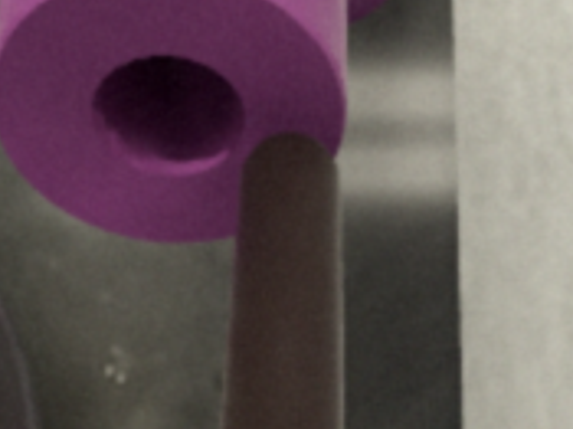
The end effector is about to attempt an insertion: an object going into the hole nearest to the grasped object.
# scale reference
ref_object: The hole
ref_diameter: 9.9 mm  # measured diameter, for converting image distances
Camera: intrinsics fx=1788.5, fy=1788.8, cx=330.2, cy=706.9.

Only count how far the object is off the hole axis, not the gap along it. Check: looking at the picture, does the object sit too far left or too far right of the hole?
Too far right
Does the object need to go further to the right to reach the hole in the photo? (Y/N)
N
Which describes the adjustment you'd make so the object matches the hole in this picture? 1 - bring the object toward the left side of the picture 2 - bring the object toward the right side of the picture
1
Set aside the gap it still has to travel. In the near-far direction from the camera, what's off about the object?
It's too far from the camera.
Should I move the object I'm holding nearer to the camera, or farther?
I should move it nearer.
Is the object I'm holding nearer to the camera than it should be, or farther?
It's farther than it should be.
